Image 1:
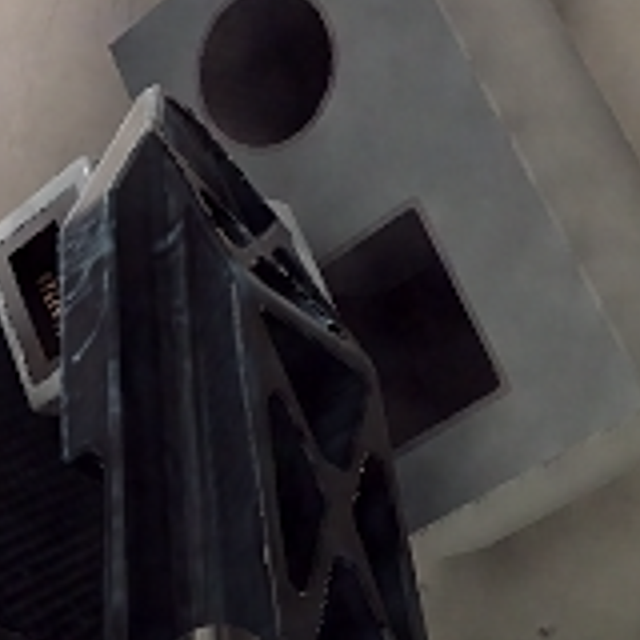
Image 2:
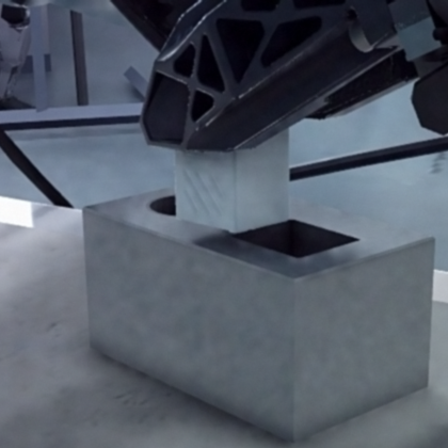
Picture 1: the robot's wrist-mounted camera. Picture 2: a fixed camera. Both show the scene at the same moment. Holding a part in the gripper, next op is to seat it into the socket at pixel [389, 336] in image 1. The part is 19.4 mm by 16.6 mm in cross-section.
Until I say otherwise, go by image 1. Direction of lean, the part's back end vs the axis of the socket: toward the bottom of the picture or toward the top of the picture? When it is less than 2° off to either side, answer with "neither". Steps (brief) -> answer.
Leading end at [268, 312]
30 mm back along its center line: [91, 288]
If it were straight, that would be at [88, 307]
The difference has a component of 19.1 px toward the top of the picture
At about 10.31 px/mm, that's 19.1 / 10.31 = 1.9 mm
Its back end leans asin(1.9 / 30) = 4° that way, so its leading end points toward the bottom of the picture
Final answer: Up

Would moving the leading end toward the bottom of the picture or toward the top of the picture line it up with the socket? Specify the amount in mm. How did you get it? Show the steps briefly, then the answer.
Leading end at [268, 312], socket at [389, 336]
Gap along the axis ≈ 4.2 mm
Pushed straight in, it lands at [289, 312]
Its miss has a component of 21.5 px toward the top of the picture
Scale that way ≈ 8.92 px/mm
Offset = 21.5 / 8.92 = 2.4 mm
Final answer: Down, 2.4 mm

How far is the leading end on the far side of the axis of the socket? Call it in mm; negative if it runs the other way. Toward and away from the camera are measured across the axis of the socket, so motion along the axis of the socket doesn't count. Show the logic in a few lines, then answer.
Image 1: leading end at [268, 312], socket at [389, 336]
Image 2: leading end at [232, 220], socket at [295, 237]
Let g be the gap along the axis, d the offset away from image 1's camera, and s the offset downward in image 1
s ≈ -2.4 mm
In image 1 it looks 13.7 mm out along the axis: 0.52 g + 0.86 d + 0.01 s = 13.7
In image 2 it looks 3.7 mm out along the axis: 0.96 g - 0.07 d - 0.29 s = 3.7
Solving: g = 4.1 mm, d = 13.5 mm
Final answer: 13.5

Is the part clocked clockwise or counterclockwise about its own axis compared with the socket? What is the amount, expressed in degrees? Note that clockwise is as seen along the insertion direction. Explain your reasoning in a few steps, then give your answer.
Across its leading end, its midline runs from [237, 240] to [301, 388]
Matched to the socket, that would run from [238, 238] to [299, 389]
So it's rolled about 2° counterclockwise
Final answer: Counterclockwise, 2°
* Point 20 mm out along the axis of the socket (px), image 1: [285, 335]
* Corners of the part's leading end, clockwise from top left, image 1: [186, 277], [289, 201], [357, 350], [247, 423]
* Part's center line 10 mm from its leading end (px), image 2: [231, 175]
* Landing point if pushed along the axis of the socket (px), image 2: [232, 238]
